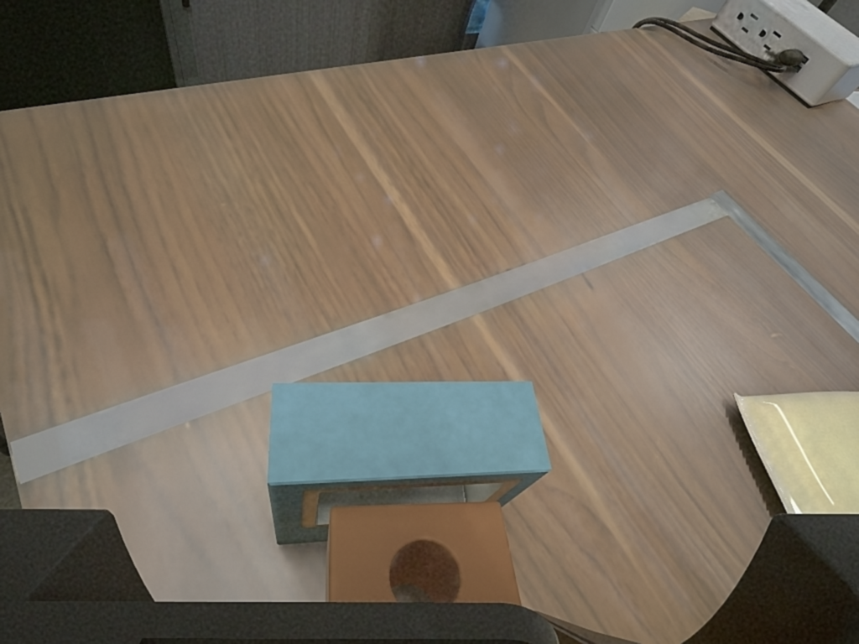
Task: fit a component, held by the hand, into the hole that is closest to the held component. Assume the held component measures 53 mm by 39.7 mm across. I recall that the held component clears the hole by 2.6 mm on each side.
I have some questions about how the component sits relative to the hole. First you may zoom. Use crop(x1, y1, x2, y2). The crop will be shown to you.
crop(200, 244, 600, 644)
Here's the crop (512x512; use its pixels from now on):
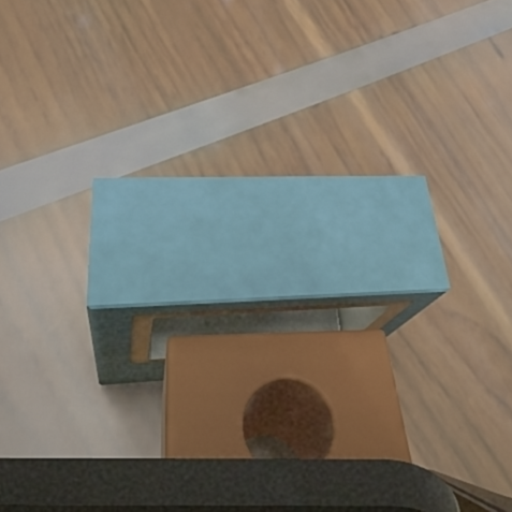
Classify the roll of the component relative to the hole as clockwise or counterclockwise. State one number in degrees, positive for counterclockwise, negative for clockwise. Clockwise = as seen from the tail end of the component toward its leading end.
1
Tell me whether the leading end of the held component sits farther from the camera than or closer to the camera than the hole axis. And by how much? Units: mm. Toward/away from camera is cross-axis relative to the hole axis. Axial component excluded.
farther, 0.6 mm
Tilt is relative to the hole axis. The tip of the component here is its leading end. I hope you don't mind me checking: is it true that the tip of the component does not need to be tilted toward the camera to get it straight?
No
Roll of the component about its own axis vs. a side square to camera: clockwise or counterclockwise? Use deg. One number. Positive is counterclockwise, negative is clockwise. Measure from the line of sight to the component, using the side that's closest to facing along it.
-10
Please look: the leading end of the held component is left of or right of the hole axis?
right
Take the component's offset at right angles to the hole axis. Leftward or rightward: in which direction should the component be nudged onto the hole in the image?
Leftward
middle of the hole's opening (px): (261, 334)
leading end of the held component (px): (267, 365)
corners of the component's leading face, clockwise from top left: (166, 334), (385, 327), (349, 389), (161, 398)
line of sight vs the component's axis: 68°
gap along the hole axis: 7.7 mm
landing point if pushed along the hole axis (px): (265, 334)
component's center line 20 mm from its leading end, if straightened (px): (274, 450)
